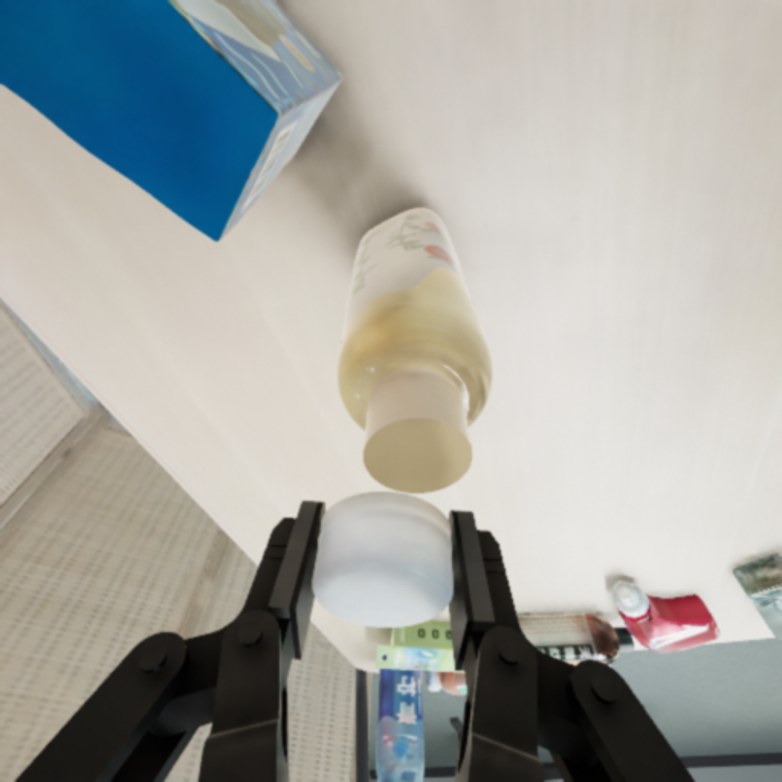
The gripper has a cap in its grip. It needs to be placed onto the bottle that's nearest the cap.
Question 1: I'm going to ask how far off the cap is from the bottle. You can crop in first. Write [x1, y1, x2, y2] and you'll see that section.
[170, 290, 510, 630]
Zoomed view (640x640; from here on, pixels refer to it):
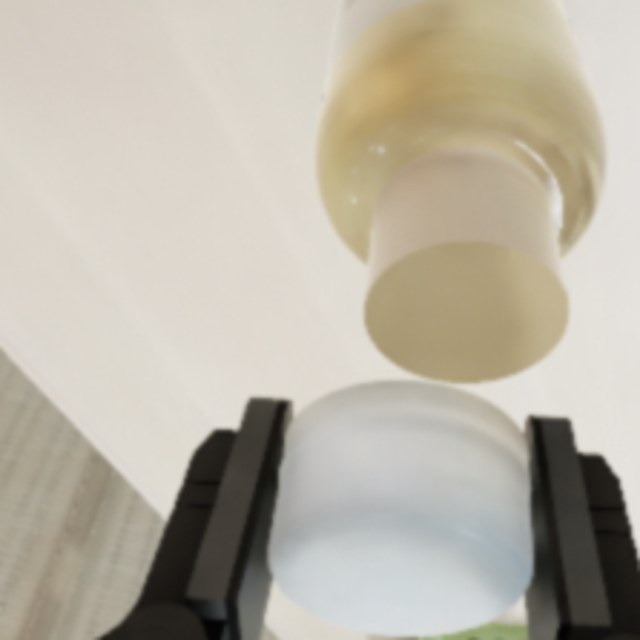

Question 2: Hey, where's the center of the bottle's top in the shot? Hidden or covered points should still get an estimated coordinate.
(465, 318)

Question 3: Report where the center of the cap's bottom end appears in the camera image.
(405, 456)

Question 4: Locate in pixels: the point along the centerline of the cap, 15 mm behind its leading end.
(401, 544)

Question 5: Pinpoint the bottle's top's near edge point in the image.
(468, 240)

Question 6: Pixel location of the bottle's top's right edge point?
(569, 318)

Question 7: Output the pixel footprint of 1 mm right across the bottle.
5.8

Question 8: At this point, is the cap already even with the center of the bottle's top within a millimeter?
No

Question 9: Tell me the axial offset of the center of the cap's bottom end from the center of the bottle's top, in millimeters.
16

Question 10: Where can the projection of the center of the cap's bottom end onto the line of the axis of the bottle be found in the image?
(469, 397)

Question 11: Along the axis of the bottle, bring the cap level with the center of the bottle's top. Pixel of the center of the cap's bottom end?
(408, 376)

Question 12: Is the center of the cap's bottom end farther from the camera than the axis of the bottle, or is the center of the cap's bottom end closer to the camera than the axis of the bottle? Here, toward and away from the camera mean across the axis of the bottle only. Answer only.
Farther

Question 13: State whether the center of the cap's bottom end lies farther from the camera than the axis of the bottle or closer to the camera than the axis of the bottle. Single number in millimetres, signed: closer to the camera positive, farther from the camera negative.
-16

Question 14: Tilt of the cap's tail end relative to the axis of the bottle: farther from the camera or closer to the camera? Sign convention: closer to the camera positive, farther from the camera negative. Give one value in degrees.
0
